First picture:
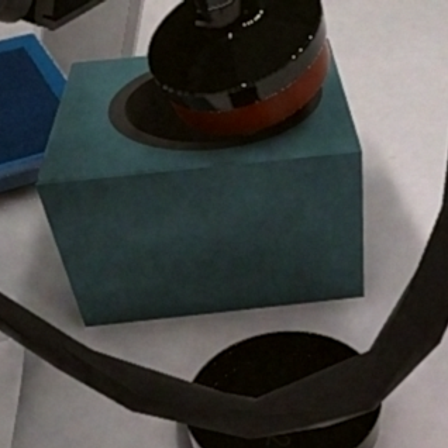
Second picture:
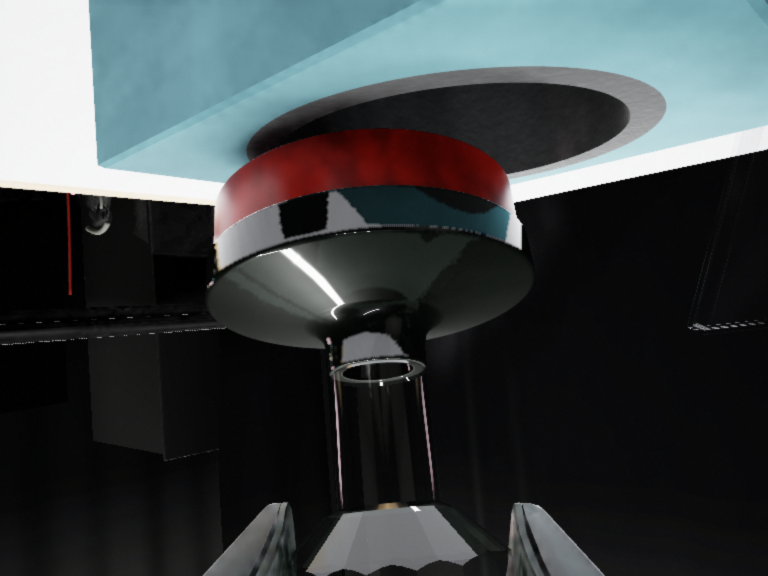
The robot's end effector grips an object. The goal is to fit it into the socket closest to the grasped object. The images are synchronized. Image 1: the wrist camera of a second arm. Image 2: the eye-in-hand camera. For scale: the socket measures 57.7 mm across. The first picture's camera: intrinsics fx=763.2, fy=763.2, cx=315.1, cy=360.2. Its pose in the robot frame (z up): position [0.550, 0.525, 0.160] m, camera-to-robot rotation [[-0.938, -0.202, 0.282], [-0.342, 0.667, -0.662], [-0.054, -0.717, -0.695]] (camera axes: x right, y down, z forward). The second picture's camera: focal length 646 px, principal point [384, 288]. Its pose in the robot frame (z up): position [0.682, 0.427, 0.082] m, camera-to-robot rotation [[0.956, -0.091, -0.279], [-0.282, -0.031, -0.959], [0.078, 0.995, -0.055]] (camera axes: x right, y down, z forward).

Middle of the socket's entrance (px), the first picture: [215, 97]
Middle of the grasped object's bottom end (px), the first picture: [250, 75]
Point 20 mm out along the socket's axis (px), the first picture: [205, 33]
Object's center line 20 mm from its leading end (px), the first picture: [227, 16]
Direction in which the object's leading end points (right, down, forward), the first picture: [0.25, 0.50, 0.83]
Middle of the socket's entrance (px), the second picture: [449, 147]
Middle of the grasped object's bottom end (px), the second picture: [364, 214]
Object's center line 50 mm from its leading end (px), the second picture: [391, 526]
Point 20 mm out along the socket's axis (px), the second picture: [459, 263]
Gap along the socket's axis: 10 mm
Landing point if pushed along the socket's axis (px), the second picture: [360, 155]
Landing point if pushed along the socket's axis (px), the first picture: [254, 107]
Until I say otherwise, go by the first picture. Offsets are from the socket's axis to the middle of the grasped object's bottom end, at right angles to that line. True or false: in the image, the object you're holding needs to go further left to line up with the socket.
True
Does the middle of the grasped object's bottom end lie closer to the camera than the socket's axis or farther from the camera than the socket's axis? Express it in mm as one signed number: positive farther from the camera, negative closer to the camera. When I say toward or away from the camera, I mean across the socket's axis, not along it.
-10
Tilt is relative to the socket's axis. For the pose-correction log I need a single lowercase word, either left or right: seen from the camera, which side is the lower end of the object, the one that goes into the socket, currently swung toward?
right
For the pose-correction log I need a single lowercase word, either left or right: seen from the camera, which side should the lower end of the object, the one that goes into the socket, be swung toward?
left
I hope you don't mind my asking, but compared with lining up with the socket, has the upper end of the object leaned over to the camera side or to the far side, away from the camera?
Camera side
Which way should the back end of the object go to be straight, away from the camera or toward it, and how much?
Away from the camera, 13 degrees.
